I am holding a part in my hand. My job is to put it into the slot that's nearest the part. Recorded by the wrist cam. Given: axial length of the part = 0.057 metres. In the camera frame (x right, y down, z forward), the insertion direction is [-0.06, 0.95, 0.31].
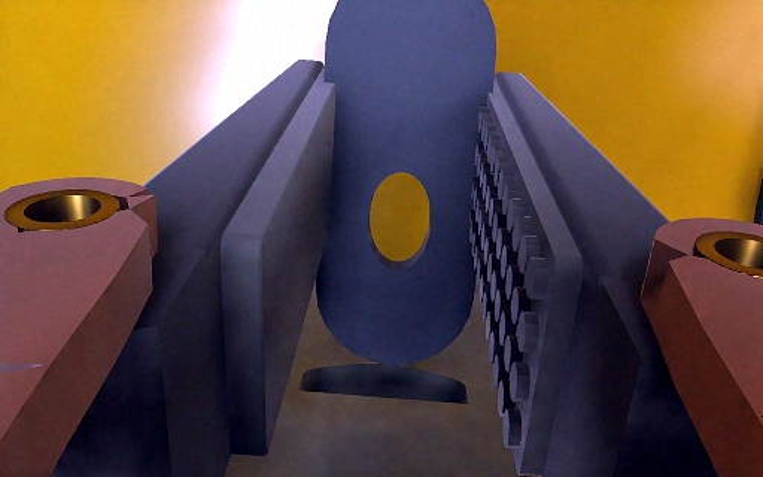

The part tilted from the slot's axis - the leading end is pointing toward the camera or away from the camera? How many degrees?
toward, 8°

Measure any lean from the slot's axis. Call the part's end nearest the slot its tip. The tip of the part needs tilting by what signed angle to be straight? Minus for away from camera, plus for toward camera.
-8°

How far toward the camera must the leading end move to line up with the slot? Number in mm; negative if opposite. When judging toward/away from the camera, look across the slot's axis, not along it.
-9

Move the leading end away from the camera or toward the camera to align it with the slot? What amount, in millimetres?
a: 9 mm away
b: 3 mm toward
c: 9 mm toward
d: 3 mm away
a
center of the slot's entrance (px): (384,380)
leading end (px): (390,358)
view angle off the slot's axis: 60°
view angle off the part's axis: 70°
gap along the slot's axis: 9 mm
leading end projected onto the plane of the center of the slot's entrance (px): (386,410)
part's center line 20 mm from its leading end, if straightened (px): (399,233)
